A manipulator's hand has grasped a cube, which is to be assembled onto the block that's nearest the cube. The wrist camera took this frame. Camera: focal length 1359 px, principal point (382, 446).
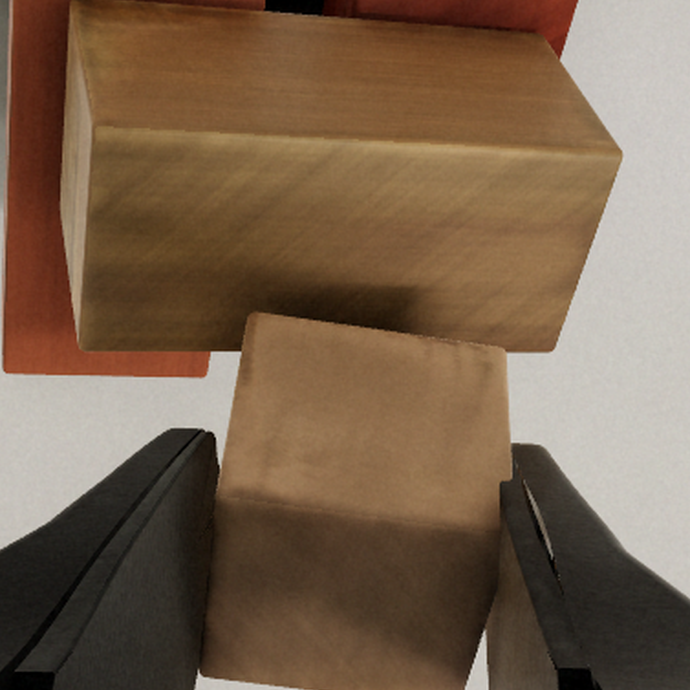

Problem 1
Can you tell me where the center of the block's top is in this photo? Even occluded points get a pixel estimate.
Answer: (352, 255)
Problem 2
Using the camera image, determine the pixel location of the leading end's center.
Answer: (360, 421)
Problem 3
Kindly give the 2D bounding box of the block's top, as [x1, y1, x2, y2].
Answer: [76, 122, 630, 359]
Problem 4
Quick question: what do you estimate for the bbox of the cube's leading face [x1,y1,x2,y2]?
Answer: [228, 307, 508, 521]
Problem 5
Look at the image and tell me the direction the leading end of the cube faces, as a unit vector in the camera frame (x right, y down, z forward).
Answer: [0.04, -0.68, 0.73]
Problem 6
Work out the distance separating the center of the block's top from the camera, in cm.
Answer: 15.4 cm
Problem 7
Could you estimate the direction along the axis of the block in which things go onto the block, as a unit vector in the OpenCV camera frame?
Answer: [-0.23, -0.68, 0.70]
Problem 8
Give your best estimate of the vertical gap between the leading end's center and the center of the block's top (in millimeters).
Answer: 6.9 mm
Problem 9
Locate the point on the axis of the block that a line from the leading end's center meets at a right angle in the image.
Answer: (365, 291)
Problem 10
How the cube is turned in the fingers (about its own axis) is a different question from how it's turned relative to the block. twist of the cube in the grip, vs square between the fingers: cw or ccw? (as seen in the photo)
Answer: cw
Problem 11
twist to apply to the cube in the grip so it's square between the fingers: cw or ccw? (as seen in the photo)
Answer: ccw
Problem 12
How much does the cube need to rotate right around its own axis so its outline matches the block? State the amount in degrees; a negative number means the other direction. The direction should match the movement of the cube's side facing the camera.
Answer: 3
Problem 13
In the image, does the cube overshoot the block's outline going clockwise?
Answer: No.
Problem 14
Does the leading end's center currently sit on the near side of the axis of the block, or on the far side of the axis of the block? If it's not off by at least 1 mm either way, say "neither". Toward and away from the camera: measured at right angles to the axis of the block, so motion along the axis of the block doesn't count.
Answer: far side
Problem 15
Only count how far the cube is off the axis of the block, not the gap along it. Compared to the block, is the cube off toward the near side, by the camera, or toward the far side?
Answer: Toward the far side, 18.4 mm.
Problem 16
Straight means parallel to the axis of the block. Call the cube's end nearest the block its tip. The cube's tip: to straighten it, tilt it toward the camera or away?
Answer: Toward, by 5°.
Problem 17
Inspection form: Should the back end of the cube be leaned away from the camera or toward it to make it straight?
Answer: The back end should be leaned 5° away from the camera.
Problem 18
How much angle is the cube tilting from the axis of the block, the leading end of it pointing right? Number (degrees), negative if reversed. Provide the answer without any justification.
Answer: 15
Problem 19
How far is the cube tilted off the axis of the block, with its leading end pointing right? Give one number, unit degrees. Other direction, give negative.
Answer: 15
